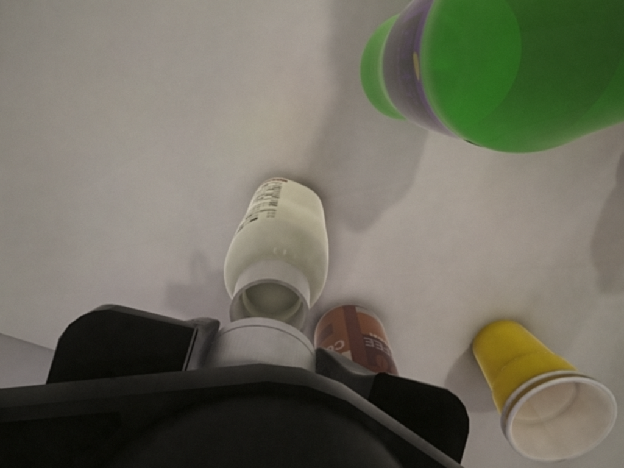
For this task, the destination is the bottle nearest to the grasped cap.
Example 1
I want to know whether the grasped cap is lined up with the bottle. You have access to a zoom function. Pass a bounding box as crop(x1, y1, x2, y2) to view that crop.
crop(160, 220, 400, 460)
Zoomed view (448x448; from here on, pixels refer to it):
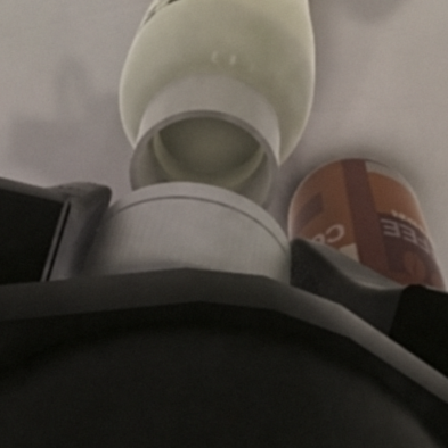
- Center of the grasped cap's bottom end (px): [192, 255]
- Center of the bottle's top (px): [204, 176]
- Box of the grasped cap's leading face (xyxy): [94, 182, 291, 318]
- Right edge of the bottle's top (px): [278, 186]
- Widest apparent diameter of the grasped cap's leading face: 198 px
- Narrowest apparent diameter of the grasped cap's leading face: 134 px
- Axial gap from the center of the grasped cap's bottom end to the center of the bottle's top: 21.7 mm
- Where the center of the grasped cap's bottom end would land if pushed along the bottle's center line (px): [201, 193]
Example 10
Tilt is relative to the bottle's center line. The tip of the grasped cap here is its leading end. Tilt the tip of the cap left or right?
Left
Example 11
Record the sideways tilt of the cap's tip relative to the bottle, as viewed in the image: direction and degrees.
Right, 2°
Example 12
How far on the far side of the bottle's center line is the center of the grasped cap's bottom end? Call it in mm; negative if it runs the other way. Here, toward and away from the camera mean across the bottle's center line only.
4.4
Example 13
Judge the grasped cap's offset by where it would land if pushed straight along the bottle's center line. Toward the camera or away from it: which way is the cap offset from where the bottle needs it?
Away
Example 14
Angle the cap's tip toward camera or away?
away
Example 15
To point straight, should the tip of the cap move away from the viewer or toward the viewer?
away
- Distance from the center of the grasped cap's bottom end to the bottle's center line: 4.4 mm
